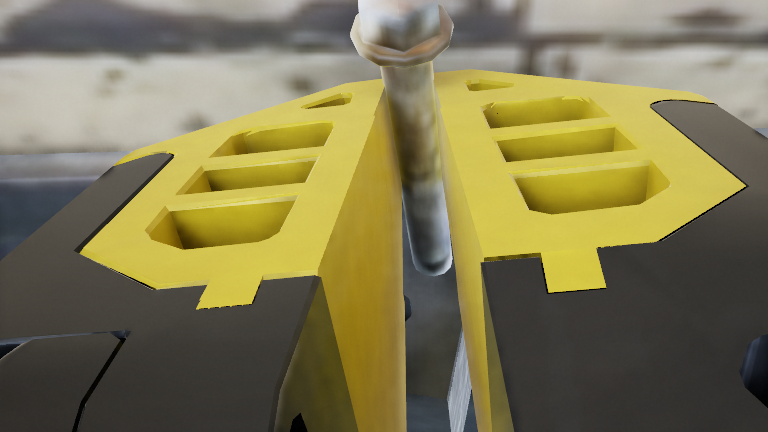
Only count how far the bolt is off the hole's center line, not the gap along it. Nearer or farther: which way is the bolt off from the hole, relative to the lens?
Farther
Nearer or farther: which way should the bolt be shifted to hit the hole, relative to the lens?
Nearer
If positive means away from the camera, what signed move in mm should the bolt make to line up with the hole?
-1.9 mm
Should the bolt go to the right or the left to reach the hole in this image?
The left
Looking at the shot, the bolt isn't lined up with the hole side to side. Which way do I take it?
Left
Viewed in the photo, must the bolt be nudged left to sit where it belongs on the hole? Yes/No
Yes
